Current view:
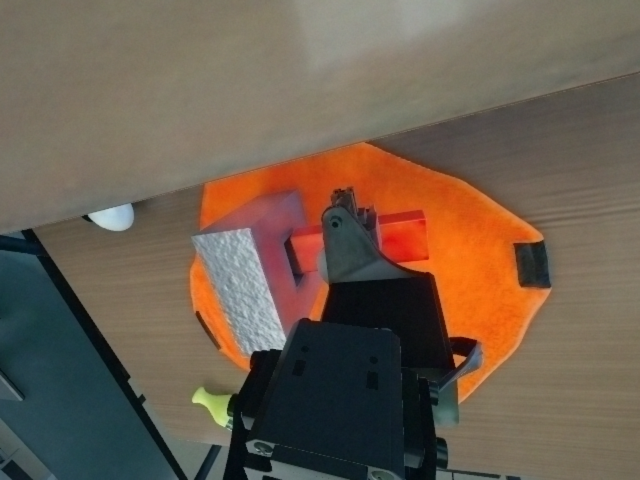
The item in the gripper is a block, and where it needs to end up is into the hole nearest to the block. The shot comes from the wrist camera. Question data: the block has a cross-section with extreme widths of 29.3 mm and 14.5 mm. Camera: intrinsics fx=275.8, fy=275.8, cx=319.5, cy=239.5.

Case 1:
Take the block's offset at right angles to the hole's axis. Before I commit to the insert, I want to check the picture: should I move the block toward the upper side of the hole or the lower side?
Move it toward the lower side in the picture.
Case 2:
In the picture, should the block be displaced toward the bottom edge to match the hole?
Yes
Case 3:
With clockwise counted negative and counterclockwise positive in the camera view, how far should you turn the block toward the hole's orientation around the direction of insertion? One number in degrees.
-5°
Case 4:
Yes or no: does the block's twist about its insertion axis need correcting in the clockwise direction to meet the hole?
Yes
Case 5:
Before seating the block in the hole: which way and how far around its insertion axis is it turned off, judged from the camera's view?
counterclockwise 5°
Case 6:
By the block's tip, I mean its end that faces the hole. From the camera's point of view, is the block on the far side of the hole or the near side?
The far side
